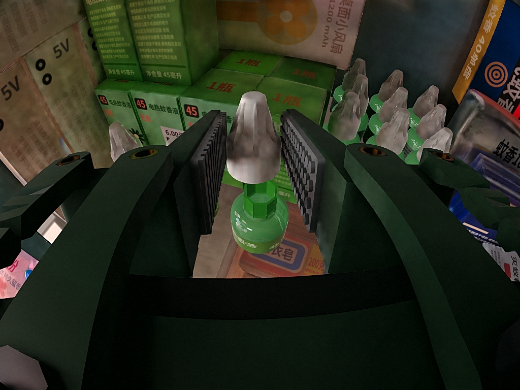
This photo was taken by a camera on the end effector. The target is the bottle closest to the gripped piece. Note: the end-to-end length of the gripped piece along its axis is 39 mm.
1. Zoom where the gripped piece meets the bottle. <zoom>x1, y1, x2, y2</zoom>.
<zoom>160, 40, 350, 230</zoom>
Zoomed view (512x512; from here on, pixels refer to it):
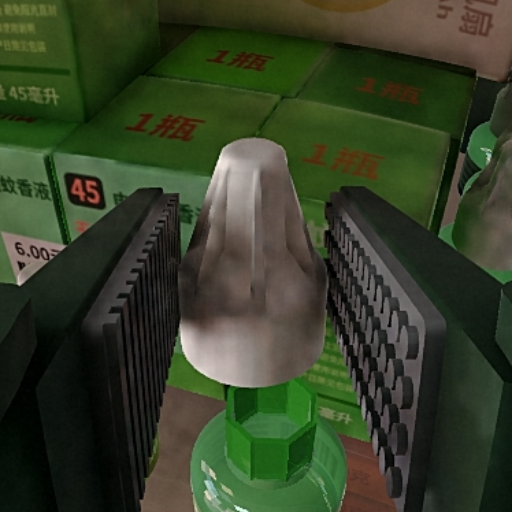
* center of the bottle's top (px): (271, 405)
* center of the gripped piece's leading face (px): (252, 336)
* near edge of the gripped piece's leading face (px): (250, 388)
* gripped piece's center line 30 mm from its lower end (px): (253, 199)
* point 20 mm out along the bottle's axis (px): (274, 346)
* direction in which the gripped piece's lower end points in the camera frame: [-0.02, 0.66, 0.75]
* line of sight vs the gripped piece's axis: 48°
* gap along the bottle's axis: 26 mm
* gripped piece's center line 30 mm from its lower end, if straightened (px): (254, 210)
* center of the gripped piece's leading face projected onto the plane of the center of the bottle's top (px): (252, 415)

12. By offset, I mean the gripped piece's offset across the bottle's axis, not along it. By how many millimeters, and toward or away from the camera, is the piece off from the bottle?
3 mm toward the camera.

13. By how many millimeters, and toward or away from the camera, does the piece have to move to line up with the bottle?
3 mm away from the camera.

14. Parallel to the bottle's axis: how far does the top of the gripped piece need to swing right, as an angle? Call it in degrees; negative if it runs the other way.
0

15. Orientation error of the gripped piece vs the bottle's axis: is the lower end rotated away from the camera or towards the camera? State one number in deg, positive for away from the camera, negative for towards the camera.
-6

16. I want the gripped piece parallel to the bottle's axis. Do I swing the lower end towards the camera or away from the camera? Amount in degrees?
away, 6°
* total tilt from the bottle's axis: 6°
